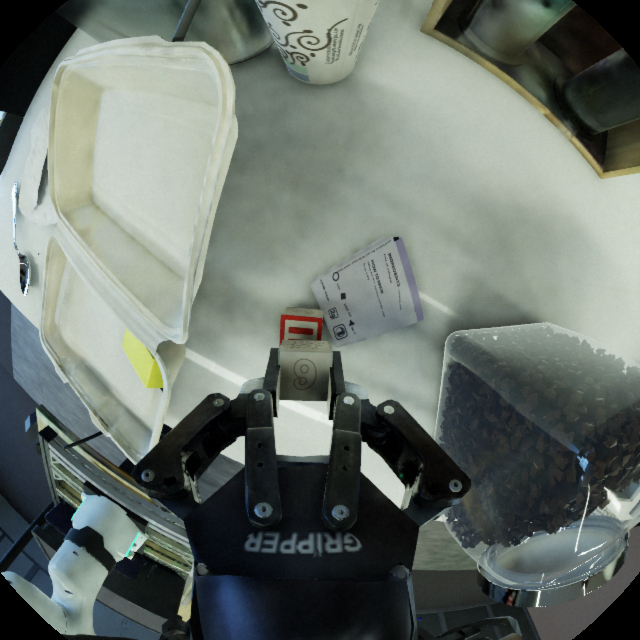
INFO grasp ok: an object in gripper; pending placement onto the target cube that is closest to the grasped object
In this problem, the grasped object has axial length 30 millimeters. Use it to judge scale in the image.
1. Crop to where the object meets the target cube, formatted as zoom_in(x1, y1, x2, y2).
zoom_in(230, 300, 350, 420)
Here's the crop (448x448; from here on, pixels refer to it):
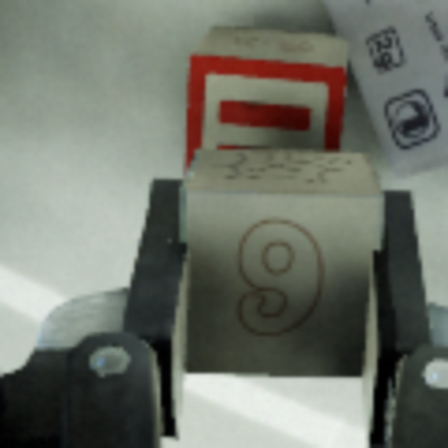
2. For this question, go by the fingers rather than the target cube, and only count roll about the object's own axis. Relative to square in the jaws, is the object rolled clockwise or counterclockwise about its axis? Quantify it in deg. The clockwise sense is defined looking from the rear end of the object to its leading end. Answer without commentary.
Counterclockwise, 1°
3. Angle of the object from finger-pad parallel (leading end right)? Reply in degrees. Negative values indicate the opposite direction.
0
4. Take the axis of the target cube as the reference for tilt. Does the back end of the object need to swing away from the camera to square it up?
Yes
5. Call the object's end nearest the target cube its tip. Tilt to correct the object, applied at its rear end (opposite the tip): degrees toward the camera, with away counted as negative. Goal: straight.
-6°
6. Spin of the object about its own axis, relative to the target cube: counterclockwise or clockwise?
Counterclockwise
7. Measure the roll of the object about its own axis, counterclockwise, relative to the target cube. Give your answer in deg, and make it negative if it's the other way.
2
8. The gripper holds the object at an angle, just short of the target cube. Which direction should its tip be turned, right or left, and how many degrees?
Right, 2 degrees
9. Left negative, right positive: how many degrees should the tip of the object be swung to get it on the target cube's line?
2°
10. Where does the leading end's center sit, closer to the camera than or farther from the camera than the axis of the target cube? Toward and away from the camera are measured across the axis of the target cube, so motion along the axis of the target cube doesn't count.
Farther
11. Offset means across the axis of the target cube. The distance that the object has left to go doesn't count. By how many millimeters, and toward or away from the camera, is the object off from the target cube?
11.7 mm away from the camera.
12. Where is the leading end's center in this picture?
(280, 231)
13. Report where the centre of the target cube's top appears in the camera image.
(262, 138)
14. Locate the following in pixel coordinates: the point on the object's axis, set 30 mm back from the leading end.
(279, 287)
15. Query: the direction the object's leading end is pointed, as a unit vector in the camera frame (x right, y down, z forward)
[-0.05, -0.13, 0.99]
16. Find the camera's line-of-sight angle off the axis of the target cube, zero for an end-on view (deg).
17°
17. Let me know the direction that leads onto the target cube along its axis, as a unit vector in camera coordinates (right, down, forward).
[0.02, -0.23, 0.97]
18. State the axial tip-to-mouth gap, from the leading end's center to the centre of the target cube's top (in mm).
14.0 mm
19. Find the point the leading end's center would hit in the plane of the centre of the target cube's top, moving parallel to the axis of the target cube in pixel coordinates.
(285, 204)
